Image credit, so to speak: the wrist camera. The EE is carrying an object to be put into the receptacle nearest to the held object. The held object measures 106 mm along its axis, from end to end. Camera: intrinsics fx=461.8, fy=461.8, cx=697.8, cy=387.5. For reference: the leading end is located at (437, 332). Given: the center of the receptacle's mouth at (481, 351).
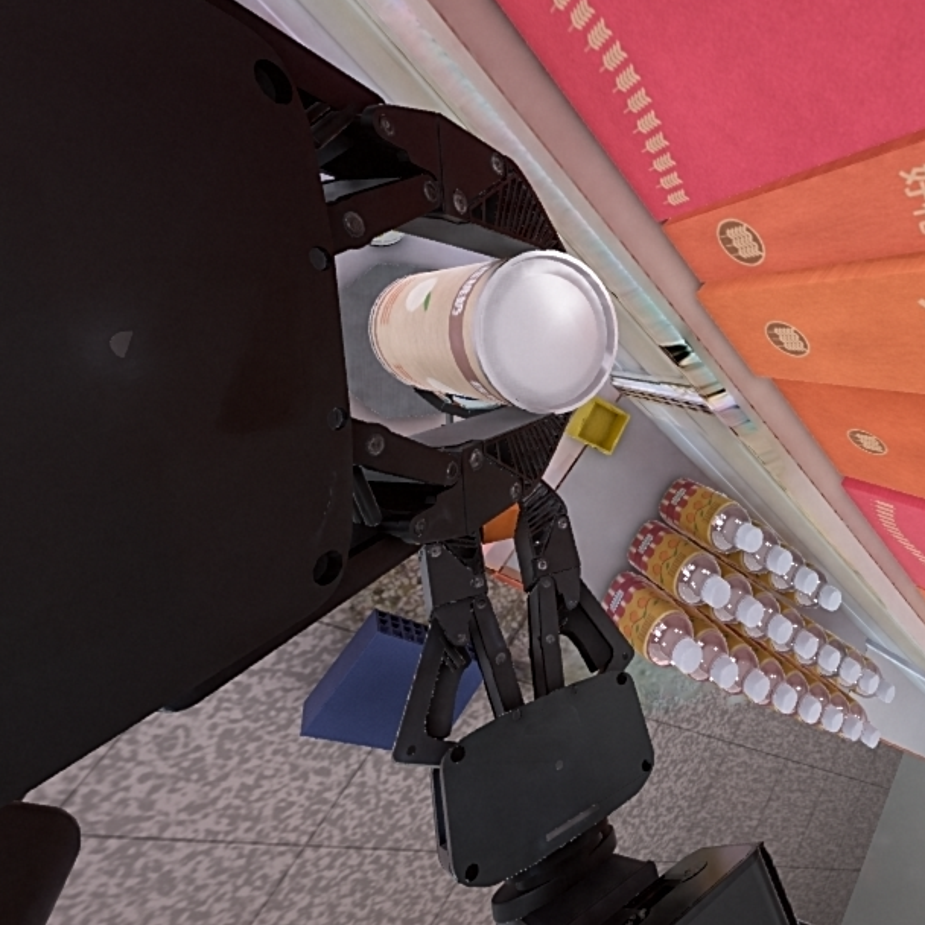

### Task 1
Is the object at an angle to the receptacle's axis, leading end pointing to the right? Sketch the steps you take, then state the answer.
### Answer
Leading end at (437, 332)
50 mm back along its center line: (484, 333)
If it were straight, that would be at (456, 332)
The difference has a component of 28.8 px to the right
At about 2.45 px/mm, that's 28.8 / 2.45 = 11.8 mm
Its tail end leans asin(11.8 / 50) = 14° that way, so its leading end points to the left
Final answer: No

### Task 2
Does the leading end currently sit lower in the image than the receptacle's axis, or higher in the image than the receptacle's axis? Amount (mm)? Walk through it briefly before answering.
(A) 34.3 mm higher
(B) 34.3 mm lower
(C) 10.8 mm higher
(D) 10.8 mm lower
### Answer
Leading end at (437, 332), receptacle at (481, 351)
Gap along the axis ≈ 8.7 mm
Pushed straight in, it lands at (435, 332)
Its miss has a component of 19.7 px toward the top of the picture
Scale that way ≈ 1.82 px/mm
Offset = 19.7 / 1.82 = 10.8 mm
Final answer: C

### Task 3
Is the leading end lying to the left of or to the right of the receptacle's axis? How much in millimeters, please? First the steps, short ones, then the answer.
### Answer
Leading end at (437, 332), receptacle at (481, 351)
Gap along the axis ≈ 8.7 mm
Pushed straight in, it lands at (435, 332)
Its miss has a component of 44.8 px to the left
Scale that way ≈ 2.0 px/mm
Offset = 44.8 / 2.0 = 22.4 mm
Final answer: 22.4 mm left

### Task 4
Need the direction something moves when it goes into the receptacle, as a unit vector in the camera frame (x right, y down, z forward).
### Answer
[-0.61, -0.10, 0.79]

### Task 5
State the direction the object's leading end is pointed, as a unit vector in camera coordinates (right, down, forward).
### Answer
[-0.78, -0.08, 0.62]

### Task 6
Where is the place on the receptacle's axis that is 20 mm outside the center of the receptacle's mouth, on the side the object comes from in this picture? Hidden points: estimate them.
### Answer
(489, 352)

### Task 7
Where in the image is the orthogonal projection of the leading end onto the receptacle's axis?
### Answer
(484, 351)
